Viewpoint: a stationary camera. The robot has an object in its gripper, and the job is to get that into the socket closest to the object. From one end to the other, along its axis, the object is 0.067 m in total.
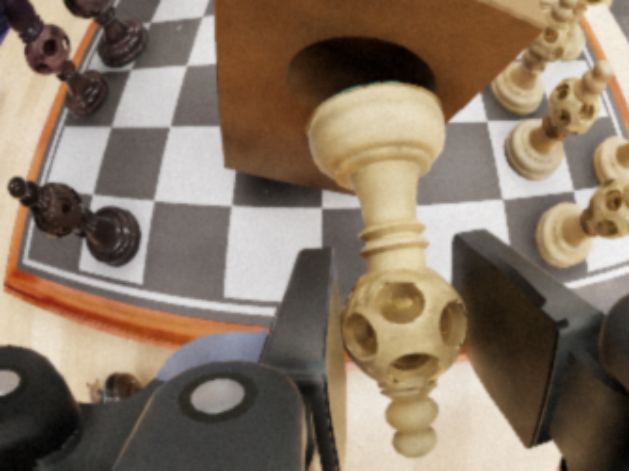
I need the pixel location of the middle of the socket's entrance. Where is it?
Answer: (360, 88)
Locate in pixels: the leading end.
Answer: (374, 120)
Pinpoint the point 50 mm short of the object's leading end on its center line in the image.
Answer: (411, 367)
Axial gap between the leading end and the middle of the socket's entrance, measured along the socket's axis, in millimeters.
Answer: 6.6 mm
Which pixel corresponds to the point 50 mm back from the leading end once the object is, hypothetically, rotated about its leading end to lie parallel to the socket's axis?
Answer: (348, 368)
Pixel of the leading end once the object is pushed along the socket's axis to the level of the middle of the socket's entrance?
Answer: (376, 95)
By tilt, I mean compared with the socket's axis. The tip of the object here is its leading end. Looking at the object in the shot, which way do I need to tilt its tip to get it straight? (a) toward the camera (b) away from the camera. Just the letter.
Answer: a
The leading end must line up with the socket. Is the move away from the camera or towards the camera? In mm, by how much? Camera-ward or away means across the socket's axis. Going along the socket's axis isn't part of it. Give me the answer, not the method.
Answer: Towards, 2.0 mm
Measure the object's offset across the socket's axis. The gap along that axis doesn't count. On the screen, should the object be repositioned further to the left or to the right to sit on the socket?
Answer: It should be repositioned further to the left.
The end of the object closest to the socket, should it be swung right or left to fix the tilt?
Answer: It should be swung right.
